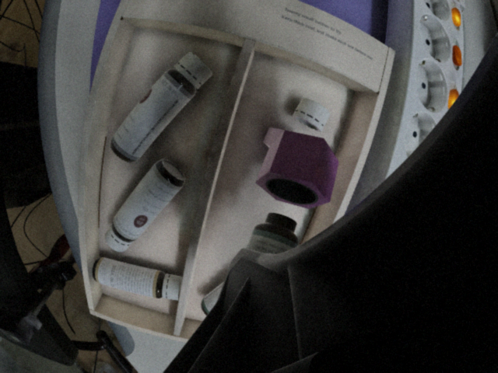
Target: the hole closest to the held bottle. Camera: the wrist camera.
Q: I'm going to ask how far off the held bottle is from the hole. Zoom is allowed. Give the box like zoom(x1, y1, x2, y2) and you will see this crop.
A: zoom(220, 140, 350, 270)
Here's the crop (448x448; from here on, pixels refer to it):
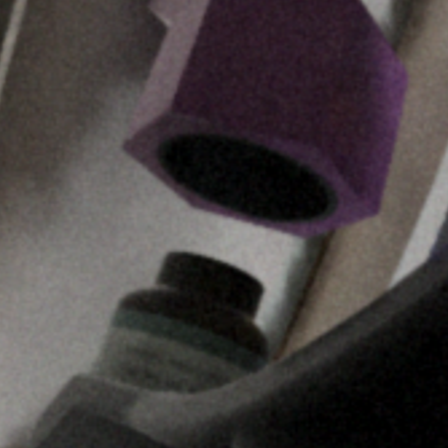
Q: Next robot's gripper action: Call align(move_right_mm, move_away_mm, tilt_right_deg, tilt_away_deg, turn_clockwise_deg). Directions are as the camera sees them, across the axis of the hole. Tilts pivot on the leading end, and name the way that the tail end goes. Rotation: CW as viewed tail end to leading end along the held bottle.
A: align(0.2, -5.8, 1, 0, 0)
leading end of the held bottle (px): (213, 274)
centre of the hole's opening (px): (246, 182)
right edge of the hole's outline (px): (327, 208)
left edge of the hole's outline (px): (165, 155)
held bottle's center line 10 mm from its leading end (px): (191, 336)
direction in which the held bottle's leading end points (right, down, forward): [0.36, -0.87, 0.34]
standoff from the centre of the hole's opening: 13 mm
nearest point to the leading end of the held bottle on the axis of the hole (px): (218, 264)
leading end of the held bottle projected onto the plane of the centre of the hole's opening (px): (240, 194)
